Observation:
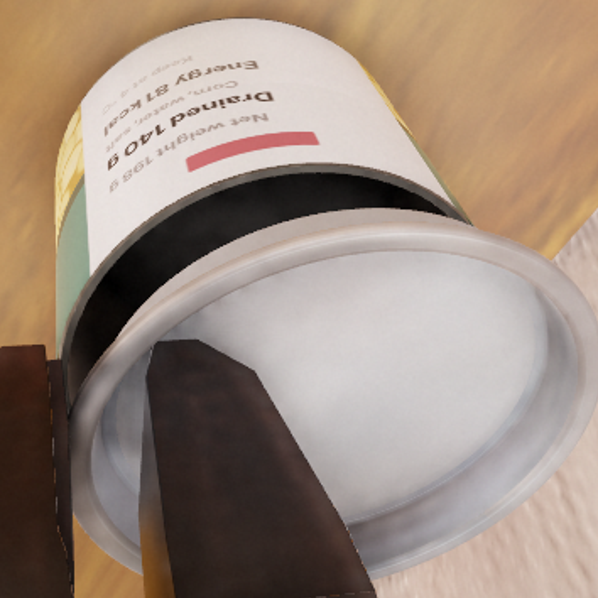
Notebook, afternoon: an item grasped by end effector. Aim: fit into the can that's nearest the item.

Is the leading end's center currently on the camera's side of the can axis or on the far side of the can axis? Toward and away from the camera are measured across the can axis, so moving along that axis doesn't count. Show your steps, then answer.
Leading end at (330, 386), can at (291, 363)
Gap along the axis ≈ 13.7 mm
Pushed straight in, it lands at (307, 321)
Its miss has a component of 34.8 px towards the camera
Scale that way ≈ 5.49 px/mm
Offset = 34.8 / 5.49 = 6.3 mm
So: camera's side
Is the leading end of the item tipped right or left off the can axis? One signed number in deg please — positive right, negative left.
2
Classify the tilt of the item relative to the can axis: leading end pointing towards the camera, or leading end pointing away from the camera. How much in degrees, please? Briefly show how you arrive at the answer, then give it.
If it were straight, the item would be seen about 43° from end-on
It's seen about 51° from end-on
Its tail end leans 51 - 43 = 8° away from the camera, so its leading end points towards the camera
So: towards, 8°
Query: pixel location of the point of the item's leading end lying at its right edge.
(549, 316)
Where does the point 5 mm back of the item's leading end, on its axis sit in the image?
(339, 417)
